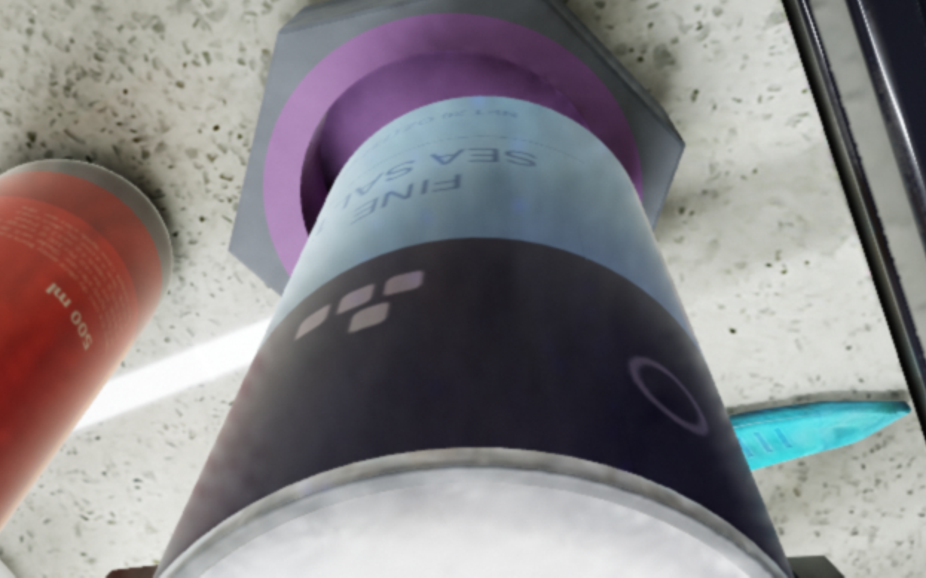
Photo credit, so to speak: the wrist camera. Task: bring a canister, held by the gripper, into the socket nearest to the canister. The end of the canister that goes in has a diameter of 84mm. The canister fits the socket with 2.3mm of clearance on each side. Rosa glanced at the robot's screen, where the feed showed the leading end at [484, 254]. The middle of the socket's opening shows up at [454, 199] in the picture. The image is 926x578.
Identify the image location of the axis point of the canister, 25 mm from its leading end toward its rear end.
[484, 302]
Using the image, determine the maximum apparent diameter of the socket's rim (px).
306
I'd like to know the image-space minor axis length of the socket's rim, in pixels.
282
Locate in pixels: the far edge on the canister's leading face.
[473, 397]
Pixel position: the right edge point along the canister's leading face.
[646, 262]
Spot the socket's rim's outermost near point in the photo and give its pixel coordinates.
[463, 50]
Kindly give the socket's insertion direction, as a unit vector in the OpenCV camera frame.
[-0.02, -0.29, 0.96]
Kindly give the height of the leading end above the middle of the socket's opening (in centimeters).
3.4
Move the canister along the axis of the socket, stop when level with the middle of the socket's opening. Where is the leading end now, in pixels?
[485, 202]
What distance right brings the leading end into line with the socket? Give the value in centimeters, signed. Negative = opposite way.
-0.9
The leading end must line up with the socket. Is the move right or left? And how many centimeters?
0.9 cm left
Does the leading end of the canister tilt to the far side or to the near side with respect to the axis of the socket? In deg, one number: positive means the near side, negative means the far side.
0
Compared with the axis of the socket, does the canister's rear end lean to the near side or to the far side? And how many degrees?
0°
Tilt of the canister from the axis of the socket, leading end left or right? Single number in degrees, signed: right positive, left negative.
-1
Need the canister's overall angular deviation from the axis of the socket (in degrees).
1
